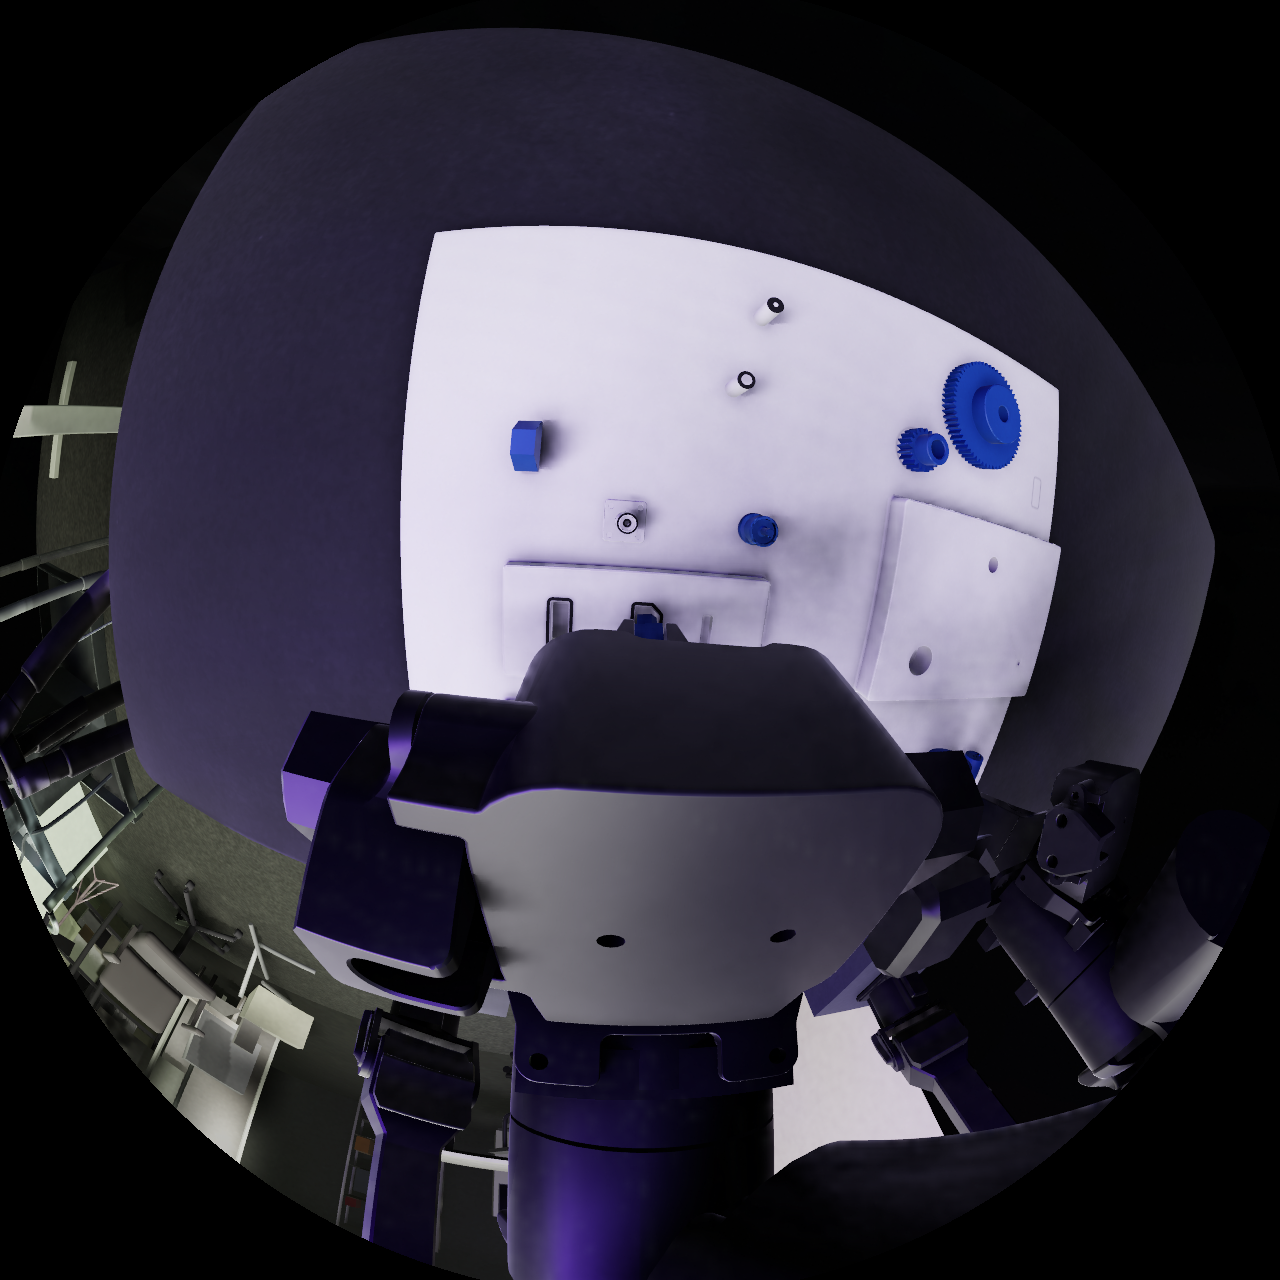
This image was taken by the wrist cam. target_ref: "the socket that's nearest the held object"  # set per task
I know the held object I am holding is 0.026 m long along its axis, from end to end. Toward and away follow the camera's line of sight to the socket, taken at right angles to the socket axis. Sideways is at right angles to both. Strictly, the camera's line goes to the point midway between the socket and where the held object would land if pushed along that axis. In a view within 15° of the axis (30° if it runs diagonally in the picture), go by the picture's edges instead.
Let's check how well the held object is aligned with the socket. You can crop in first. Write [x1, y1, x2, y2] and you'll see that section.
[600, 570, 700, 670]
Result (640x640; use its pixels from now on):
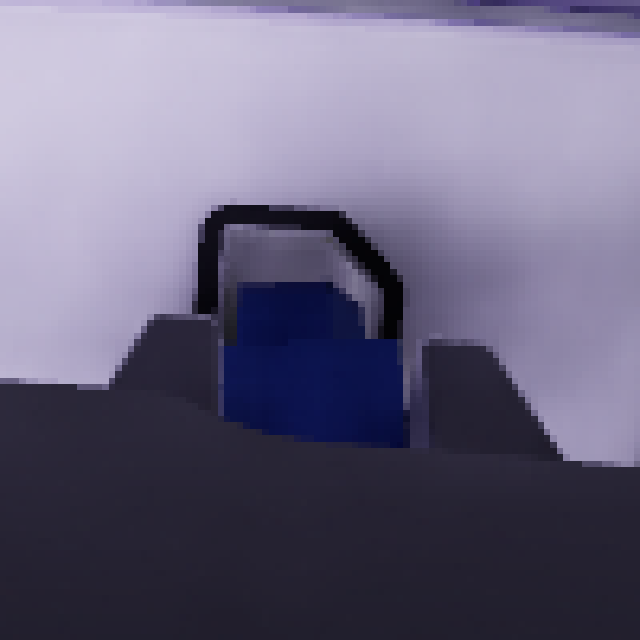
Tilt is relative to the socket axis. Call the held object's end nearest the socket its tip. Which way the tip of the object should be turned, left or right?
It should be turned to the left.
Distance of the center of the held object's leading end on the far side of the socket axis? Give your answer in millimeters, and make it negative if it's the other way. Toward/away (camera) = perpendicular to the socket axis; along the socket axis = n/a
-0.2
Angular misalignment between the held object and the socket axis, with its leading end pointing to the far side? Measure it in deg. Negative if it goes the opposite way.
-15
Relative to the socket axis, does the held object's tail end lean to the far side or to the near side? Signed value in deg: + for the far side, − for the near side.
+15
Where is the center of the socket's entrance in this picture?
(294, 371)
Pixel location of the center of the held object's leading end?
(303, 387)
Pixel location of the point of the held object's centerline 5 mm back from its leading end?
(305, 431)
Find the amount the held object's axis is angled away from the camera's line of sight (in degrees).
35°
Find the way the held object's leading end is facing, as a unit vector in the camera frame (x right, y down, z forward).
[0.00, -0.59, 0.81]
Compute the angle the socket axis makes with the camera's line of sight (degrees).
18°
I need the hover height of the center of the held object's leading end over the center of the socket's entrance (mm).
4.7 mm
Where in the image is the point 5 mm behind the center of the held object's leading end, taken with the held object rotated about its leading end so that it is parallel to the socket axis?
(313, 410)
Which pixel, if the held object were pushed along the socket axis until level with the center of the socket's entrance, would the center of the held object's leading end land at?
(295, 366)
